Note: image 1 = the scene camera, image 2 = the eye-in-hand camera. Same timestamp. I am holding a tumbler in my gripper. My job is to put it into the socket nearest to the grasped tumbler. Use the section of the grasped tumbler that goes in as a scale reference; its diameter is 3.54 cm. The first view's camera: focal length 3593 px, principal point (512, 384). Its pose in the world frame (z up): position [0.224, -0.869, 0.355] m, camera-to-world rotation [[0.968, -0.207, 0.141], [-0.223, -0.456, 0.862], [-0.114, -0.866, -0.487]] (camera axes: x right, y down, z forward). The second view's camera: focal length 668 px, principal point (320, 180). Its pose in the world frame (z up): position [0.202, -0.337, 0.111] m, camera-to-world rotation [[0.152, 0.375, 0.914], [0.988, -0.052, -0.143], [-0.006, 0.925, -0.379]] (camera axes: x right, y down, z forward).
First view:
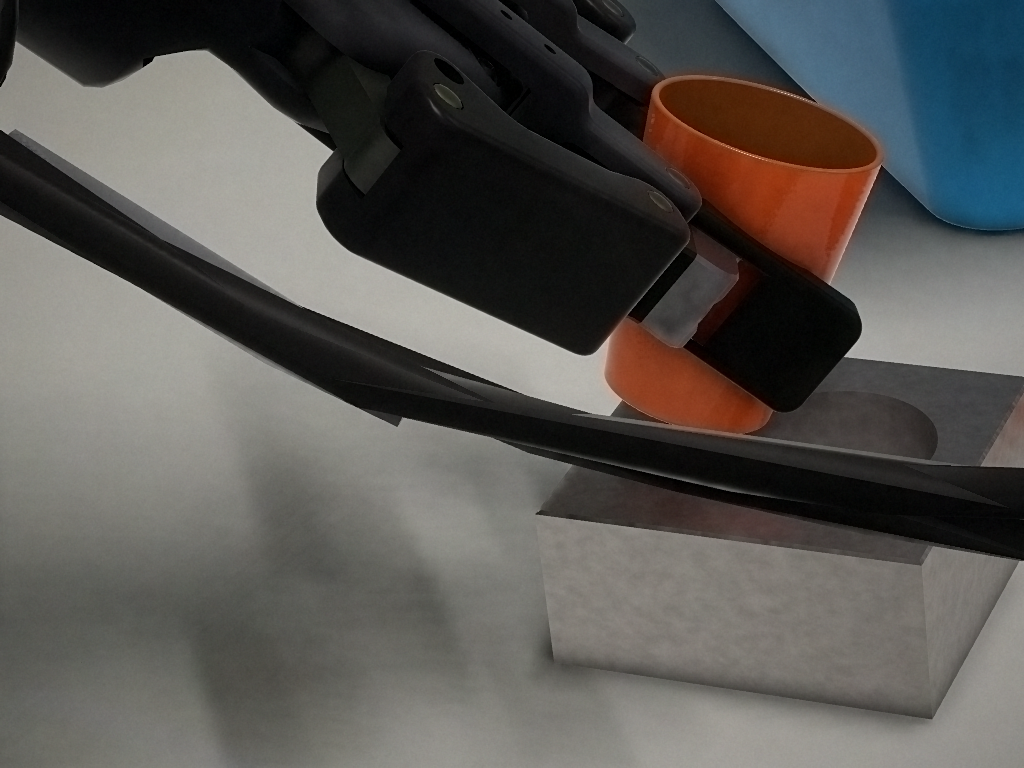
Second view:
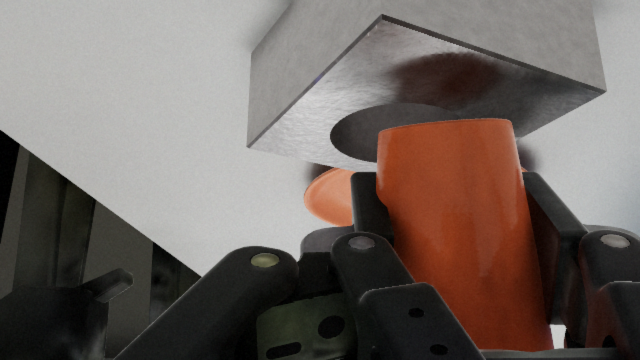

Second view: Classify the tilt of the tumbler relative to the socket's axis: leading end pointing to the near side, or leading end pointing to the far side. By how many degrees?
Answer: near side, 22°
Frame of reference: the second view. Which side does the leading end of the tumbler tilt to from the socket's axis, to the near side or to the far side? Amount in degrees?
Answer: near side, 22°
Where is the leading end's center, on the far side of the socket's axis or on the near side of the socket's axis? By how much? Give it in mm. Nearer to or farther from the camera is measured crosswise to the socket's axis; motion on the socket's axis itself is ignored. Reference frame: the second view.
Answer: near side, 22.8 mm
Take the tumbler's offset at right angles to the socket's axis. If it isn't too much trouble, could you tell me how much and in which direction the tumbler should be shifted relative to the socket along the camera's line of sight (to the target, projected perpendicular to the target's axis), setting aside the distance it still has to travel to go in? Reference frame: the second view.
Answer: 22.8 mm away from the camera
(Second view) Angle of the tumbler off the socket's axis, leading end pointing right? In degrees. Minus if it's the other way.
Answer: -1
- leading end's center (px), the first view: (685, 396)
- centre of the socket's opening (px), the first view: (832, 443)
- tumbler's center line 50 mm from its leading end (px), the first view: (763, 136)
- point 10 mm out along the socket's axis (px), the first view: (828, 394)
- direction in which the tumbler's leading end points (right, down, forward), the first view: [-0.25, 0.89, 0.38]
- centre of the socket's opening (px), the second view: (398, 136)
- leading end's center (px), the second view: (443, 126)
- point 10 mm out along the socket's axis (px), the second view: (399, 170)
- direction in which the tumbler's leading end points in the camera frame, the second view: [-0.07, -1.00, 0.02]
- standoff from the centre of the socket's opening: 9.2 mm
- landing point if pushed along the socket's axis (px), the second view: (441, 91)
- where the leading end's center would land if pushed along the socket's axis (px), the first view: (690, 441)
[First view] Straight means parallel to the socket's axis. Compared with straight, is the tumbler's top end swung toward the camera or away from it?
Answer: The top end is swung away from the camera.
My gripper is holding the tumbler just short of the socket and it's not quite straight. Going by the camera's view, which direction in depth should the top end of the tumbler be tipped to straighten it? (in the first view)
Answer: Toward the camera
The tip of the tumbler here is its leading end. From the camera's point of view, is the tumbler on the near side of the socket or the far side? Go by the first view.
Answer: The far side.
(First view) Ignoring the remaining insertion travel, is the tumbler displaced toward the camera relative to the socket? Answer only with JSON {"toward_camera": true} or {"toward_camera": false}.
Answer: {"toward_camera": false}
